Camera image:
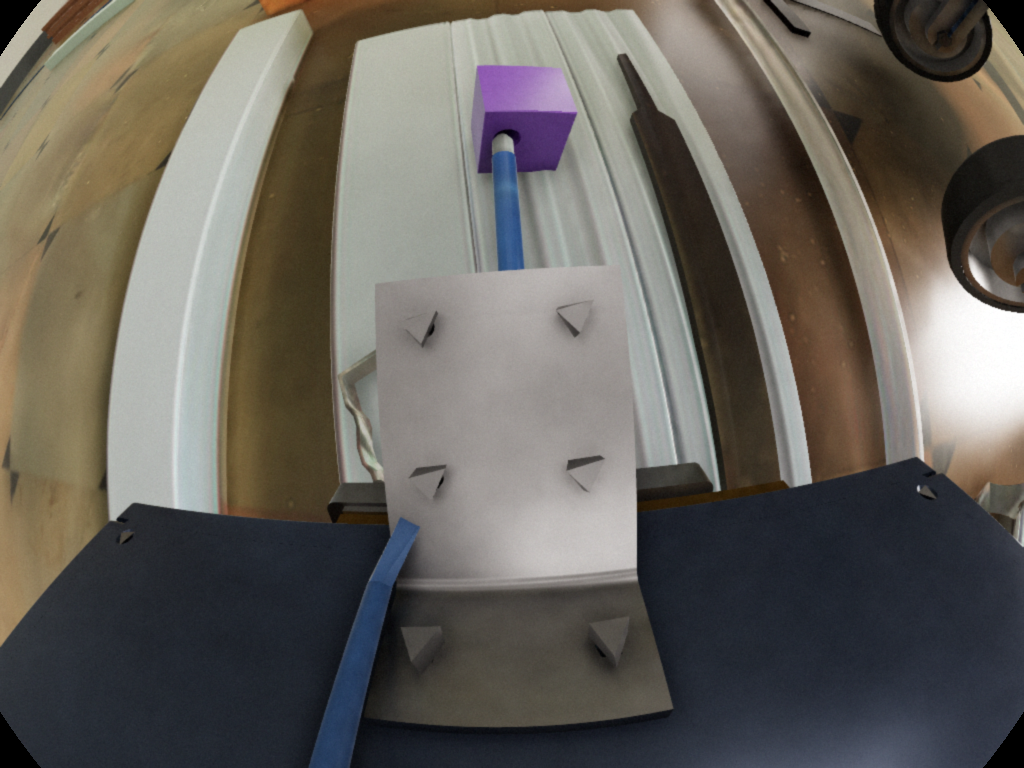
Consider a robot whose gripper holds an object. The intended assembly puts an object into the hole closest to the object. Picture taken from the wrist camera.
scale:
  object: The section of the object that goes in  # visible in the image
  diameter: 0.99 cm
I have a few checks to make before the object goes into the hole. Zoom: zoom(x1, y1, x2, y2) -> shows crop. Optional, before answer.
zoom(450, 100, 560, 210)
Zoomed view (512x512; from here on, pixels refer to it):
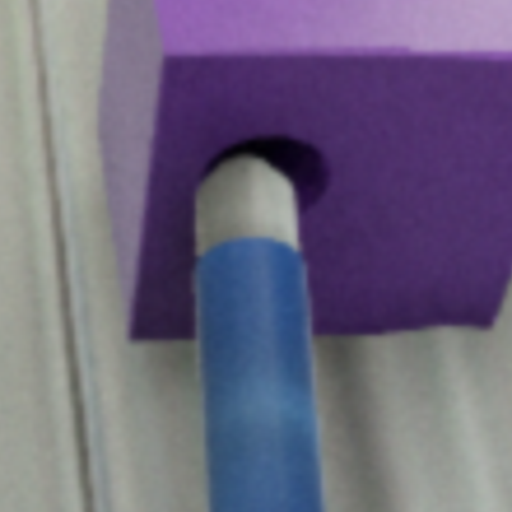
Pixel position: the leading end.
(243, 172)
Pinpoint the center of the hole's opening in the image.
(264, 181)
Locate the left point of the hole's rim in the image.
(197, 194)
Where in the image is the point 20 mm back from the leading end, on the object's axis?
(254, 339)
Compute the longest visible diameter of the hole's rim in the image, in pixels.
136
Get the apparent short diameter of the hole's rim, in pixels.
87
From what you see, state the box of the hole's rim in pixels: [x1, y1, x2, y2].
[197, 136, 331, 224]
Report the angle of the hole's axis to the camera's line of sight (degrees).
47
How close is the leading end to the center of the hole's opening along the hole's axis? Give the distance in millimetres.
2.5 mm
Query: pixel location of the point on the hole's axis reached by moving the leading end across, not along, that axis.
(268, 199)
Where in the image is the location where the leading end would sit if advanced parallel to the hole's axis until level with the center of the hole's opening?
(239, 154)
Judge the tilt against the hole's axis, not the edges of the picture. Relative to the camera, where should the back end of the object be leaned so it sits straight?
Toward the camera
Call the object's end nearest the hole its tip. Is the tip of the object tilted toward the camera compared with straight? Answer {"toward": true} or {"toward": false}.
{"toward": true}
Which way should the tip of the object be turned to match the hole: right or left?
Left
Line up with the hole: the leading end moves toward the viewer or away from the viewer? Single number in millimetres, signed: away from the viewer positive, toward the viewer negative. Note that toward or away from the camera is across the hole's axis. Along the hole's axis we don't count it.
4.5
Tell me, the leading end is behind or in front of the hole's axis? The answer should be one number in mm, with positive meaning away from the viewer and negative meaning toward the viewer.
-4.5
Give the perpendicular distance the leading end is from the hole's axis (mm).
4.9
